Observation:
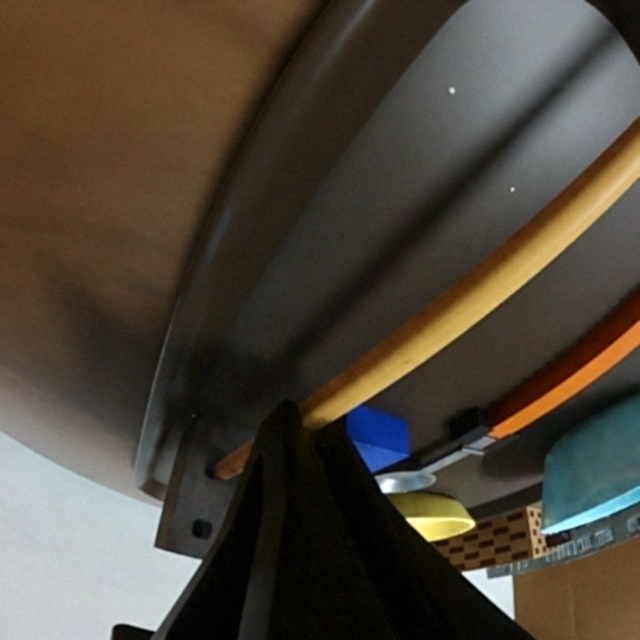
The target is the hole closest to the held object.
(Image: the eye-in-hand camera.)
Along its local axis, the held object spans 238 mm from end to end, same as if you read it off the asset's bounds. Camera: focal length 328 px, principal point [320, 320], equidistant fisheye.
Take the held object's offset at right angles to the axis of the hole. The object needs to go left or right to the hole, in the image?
Left
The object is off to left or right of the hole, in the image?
Right
